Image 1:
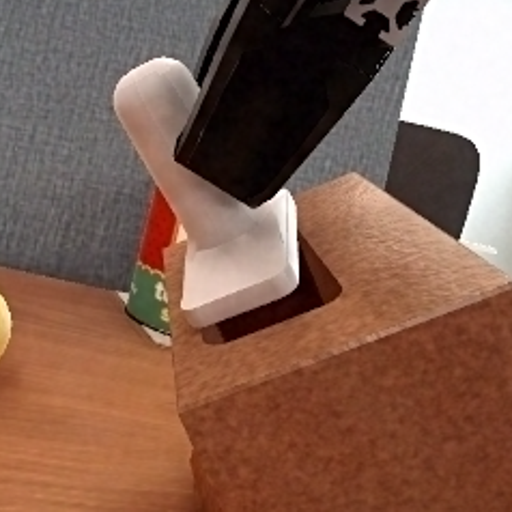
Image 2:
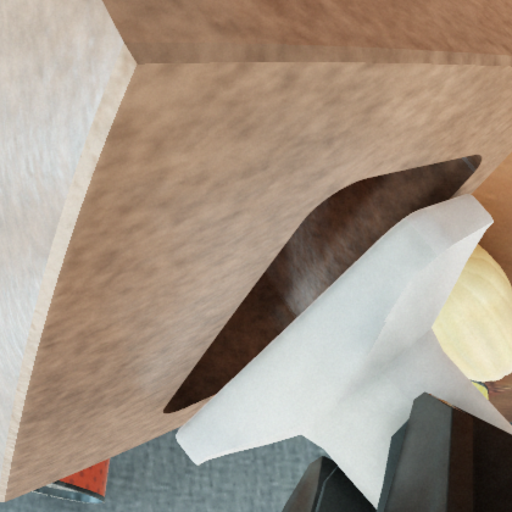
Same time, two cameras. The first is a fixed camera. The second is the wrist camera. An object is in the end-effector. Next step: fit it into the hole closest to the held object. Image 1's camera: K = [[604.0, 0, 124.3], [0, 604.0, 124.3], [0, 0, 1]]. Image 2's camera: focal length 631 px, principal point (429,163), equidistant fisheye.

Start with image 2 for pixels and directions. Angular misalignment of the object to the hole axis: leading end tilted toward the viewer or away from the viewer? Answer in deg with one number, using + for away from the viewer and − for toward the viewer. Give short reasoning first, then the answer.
Leading end at (316,319)
10 mm back along its center line: (366,379)
If it were straight, that would be at (361,383)
The difference has a component of 0.6 px away from the viewer
At about 0.68 px/mm, that's 0.6 / 0.68 = 0.9 mm
Its tail end leans asin(0.9 / 10) = 5° that way, so its leading end points toward the viewer
So: -5
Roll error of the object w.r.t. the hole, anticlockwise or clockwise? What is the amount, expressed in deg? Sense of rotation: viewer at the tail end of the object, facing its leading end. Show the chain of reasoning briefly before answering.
Across its leading end, its midline runs from (218,409) to (447,196)
Matched to the hole, that would run from (243,394) to (426,206)
So it's rolled about 14° clockwise
So: clockwise, 14°
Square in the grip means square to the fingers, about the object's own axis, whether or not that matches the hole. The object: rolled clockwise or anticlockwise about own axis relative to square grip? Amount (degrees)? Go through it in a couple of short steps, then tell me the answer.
Across its leading end, its midline runs from (218,409) to (447,196)
Square in the fingers, that would run from (246,392) to (423,208)
So it's rolled about 16° clockwise
So: clockwise, 16°
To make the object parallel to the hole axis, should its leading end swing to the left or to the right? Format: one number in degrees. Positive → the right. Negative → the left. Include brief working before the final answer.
Leading end at (316,319)
10 mm back along its center line: (366,379)
If it were straight, that would be at (361,383)
The difference has a component of 5.8 px to the right
At about 7.83 px/mm, that's 5.8 / 7.83 = 0.7 mm
Its tail end leans asin(0.7 / 10) = 4° that way, so its leading end points to the left
So: 4
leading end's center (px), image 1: (249,259)
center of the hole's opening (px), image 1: (252,271)
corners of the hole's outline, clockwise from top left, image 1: (185,253), (285,213), (349,296), (204,351)
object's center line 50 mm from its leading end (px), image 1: (146,81)
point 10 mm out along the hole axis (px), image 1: (236,234)
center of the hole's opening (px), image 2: (309,299)
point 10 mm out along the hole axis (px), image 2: (354,362)
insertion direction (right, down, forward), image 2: [-0.60, -0.74, 0.30]
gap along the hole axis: 2.7 mm
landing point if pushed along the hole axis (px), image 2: (304,303)
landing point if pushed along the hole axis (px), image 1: (253,269)
